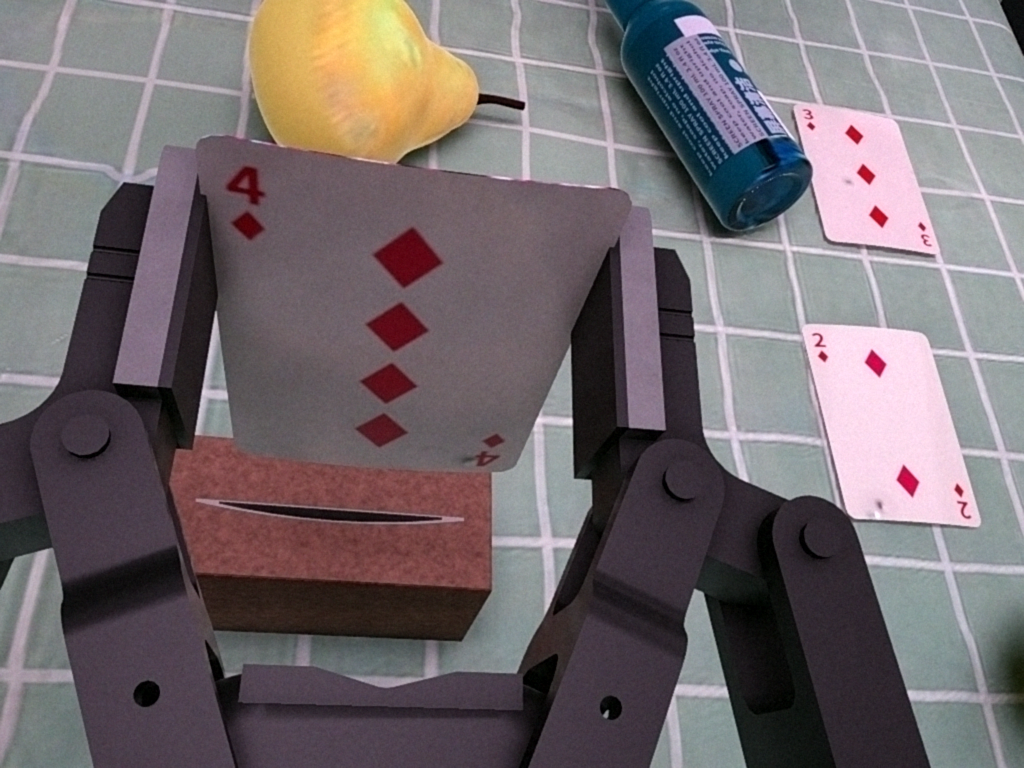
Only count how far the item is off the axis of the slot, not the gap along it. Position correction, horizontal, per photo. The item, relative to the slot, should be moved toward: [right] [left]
Left

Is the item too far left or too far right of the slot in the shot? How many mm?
Right, 8 mm

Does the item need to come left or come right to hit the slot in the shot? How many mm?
Left, 8 mm

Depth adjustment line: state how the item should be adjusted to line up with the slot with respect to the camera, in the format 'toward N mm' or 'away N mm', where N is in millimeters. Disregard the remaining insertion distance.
away 12 mm

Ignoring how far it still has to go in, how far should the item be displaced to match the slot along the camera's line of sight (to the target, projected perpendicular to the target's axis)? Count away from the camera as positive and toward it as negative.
+12 mm
